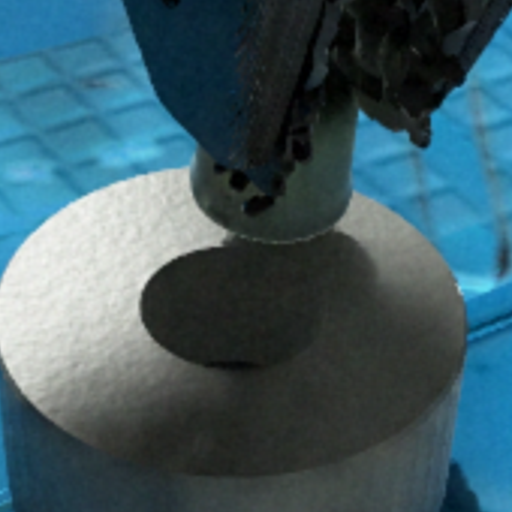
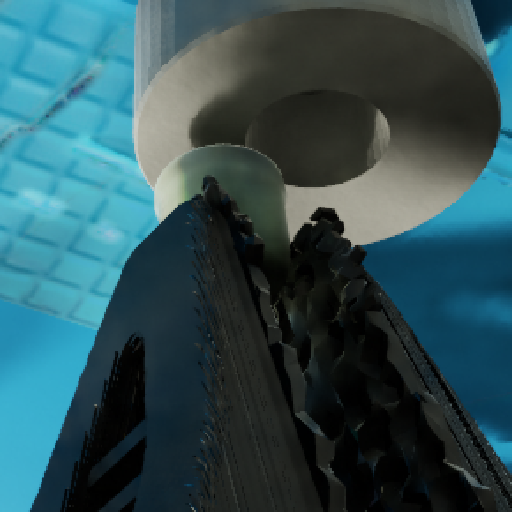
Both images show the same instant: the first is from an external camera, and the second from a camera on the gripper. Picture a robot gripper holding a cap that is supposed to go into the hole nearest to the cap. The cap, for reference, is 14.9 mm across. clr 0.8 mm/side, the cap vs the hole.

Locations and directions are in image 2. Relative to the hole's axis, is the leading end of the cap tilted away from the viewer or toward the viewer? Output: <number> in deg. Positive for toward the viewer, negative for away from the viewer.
-4.1
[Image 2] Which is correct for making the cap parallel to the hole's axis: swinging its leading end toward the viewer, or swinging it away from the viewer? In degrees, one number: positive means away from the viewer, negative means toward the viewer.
-4.1
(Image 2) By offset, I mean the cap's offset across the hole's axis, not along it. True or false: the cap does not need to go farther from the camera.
True
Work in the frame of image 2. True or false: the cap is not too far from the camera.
False
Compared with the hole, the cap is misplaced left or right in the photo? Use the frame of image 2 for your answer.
Left
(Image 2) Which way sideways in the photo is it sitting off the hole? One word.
left
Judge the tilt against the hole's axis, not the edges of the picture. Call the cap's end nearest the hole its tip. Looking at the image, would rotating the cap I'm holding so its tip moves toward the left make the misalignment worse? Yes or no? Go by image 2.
Yes
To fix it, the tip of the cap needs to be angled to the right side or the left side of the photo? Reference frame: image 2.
It needs to be angled to the right side.
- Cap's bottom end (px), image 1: [271, 187]
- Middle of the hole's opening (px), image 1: [234, 305]
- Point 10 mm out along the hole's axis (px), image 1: [235, 216]
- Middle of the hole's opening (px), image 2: [317, 140]
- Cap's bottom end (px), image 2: [219, 191]
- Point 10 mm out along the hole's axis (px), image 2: [327, 212]
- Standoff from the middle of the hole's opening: 5 mm
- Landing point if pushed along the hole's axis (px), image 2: [217, 159]
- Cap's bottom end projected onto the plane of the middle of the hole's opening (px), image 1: [269, 226]
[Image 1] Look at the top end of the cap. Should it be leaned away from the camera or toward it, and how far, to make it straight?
Away from the camera, 4.1 degrees
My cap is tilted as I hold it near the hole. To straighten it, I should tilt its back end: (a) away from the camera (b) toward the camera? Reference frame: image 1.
a
